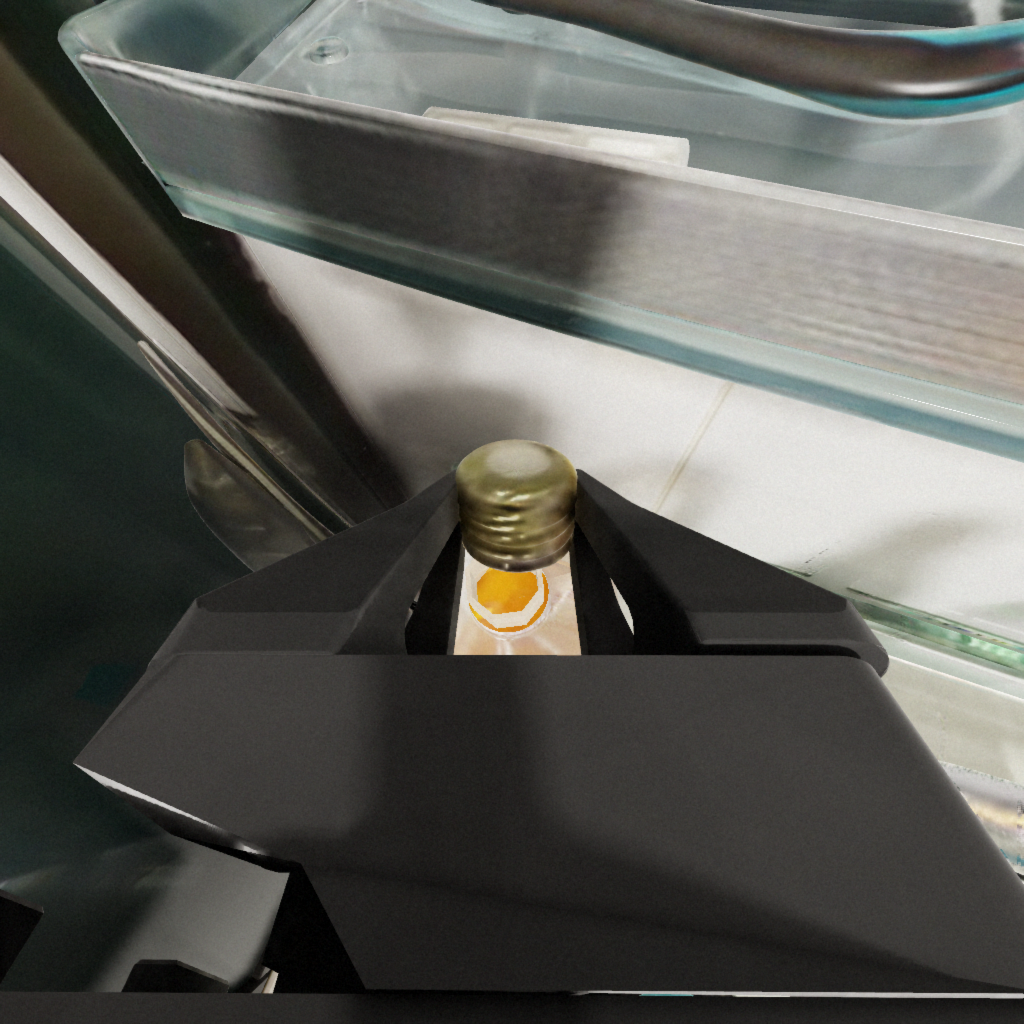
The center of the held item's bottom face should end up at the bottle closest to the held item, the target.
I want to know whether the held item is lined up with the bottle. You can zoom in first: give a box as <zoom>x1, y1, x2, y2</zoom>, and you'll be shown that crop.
<zoom>450, 400, 720, 670</zoom>
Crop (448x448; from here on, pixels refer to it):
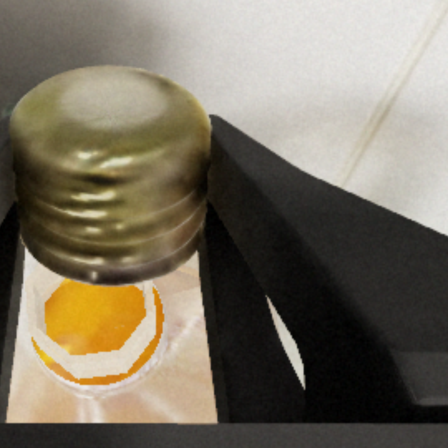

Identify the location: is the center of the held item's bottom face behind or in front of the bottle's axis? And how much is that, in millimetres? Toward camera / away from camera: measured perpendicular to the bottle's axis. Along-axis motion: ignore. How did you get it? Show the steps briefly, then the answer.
Bottom at (111, 215), bottle at (90, 296)
Gap along the axis ≈ 19.4 mm
Pushed straight on, it lands at (117, 255)
Its miss has a component of 34.6 px away from the viewer
Scale that way ≈ 5.53 px/mm
Offset = 34.6 / 5.53 = 6.3 mm
=> behind, 6.3 mm

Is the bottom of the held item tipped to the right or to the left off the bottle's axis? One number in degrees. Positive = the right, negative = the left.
-8

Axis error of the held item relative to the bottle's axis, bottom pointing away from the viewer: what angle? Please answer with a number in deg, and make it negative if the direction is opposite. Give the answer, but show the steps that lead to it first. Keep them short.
Bottom at (111, 215)
10 mm back along its center line: (112, 164)
If it were straight, that would be at (108, 189)
The difference has a component of 26.4 px away from the viewer
At about 6.42 px/mm, that's 26.4 / 6.42 = 4.1 mm
Its tail end leans asin(4.1 / 10) = 24° that way, so its bottom points toward the viewer
=> -24
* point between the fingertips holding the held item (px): (111, 149)
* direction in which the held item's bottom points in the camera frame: [0.00, 0.75, 0.66]
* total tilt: 26 deg
